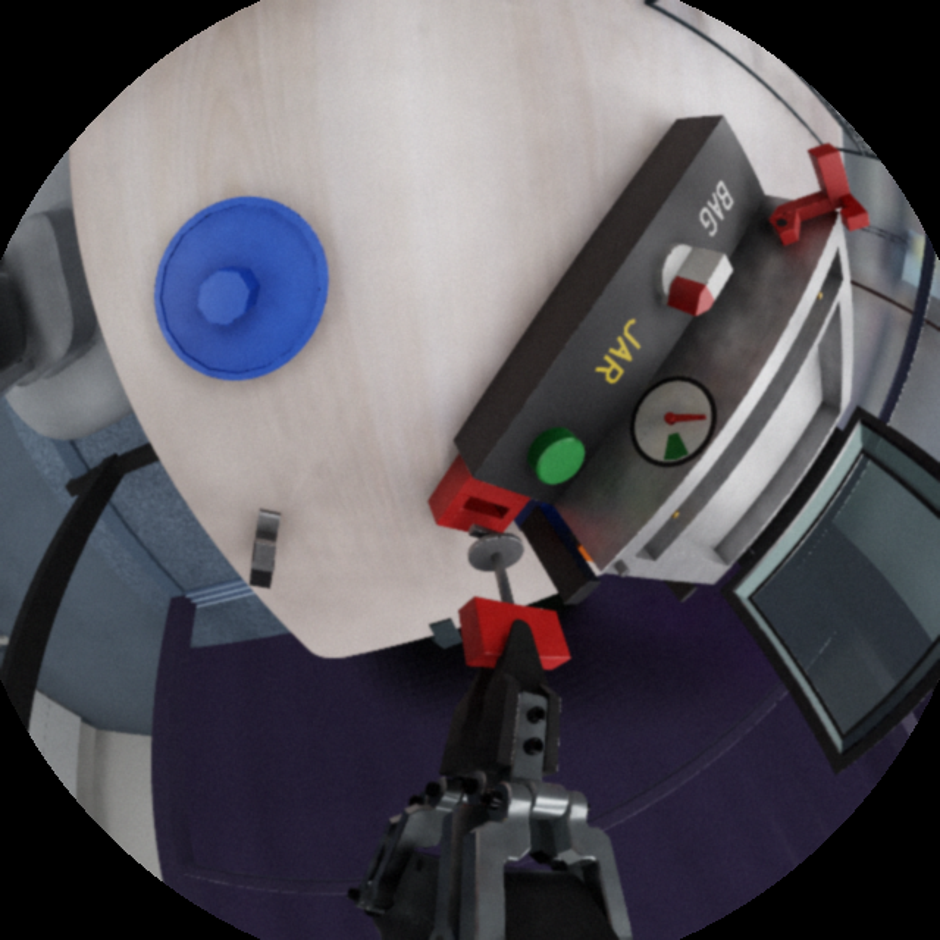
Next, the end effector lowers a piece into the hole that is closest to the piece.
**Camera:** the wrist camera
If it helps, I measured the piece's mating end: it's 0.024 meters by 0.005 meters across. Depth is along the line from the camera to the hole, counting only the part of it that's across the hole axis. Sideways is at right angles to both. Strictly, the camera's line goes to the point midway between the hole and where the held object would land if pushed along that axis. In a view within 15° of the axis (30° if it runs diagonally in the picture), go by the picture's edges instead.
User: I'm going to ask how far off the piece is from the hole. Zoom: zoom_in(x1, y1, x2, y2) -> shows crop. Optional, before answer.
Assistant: zoom_in(360, 450, 580, 670)
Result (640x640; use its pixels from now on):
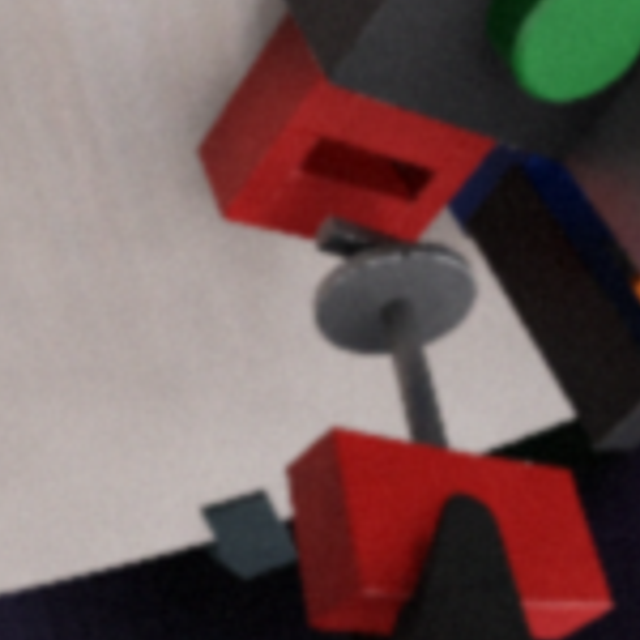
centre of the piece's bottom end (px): (379, 238)
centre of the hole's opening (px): (370, 172)
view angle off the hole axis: 48 deg
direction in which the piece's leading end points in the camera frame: [-0.14, -0.62, 0.77]
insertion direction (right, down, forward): [-0.31, -0.58, 0.75]
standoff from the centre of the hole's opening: 14.7 mm
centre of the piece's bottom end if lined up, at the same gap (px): (400, 229)
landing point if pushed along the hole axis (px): (350, 180)
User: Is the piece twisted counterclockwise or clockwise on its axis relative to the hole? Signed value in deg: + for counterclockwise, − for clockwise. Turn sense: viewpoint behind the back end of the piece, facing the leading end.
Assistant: 1
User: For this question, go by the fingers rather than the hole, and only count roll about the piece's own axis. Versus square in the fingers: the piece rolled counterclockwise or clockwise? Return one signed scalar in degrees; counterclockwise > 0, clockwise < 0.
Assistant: -6
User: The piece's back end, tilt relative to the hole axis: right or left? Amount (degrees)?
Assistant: 10 deg left
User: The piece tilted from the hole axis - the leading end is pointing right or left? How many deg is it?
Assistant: 10 deg right
